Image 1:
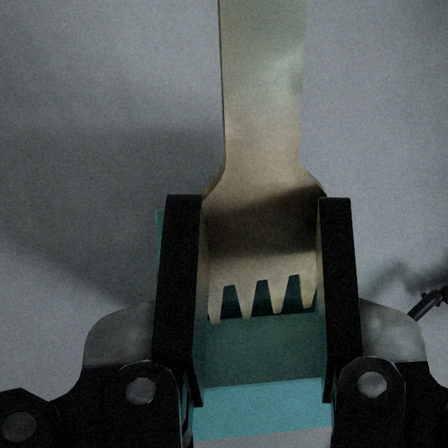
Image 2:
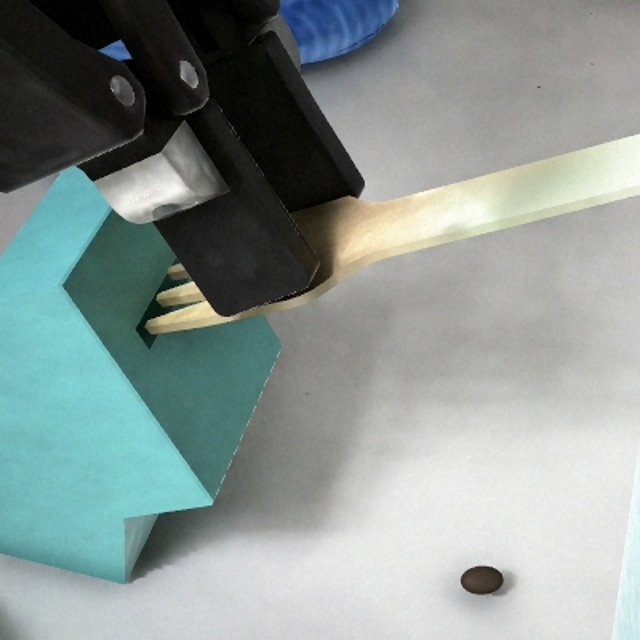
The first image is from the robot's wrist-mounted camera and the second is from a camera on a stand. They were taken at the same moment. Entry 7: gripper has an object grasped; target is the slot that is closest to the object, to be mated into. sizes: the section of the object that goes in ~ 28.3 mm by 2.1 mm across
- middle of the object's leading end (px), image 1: (261, 312)
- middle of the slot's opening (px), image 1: (254, 308)
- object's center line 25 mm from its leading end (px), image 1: (261, 245)
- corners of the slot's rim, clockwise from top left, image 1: (188, 304), (316, 295), (319, 312), (189, 321)
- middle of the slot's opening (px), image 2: (170, 289)
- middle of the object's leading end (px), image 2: (165, 286)
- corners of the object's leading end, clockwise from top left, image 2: (179, 241), (185, 248), (150, 335), (143, 328)
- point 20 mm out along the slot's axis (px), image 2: (253, 271)
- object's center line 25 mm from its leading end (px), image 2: (267, 260)
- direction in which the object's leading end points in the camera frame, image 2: [-0.90, 0.21, 0.39]
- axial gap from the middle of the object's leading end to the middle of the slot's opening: 0 mm
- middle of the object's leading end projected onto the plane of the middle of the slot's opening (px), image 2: (164, 287)
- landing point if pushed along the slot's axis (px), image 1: (261, 313)
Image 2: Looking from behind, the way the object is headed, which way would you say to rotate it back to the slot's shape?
Clockwise.
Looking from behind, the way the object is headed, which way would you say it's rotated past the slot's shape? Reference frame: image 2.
Counterclockwise.
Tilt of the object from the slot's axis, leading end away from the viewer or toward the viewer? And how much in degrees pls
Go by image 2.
1° away
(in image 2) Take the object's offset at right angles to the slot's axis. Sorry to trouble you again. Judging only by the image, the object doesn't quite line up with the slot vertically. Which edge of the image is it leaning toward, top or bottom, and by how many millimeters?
Top, 1 mm
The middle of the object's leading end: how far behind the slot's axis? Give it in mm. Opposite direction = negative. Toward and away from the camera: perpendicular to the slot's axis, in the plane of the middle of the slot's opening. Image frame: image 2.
-2
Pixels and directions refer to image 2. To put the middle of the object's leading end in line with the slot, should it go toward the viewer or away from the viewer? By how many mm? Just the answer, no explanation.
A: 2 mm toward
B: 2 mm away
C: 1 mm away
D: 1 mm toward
B
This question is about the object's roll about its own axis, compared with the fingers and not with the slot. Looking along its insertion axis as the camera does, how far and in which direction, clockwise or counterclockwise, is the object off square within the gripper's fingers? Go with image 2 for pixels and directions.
It's 12° counterclockwise off square in the fingers.
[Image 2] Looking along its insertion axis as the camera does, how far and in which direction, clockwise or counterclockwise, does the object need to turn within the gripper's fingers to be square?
It needs to turn 12° clockwise in the fingers.
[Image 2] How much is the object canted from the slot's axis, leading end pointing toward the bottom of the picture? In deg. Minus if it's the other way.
2
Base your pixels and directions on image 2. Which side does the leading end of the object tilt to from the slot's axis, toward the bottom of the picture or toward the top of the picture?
down
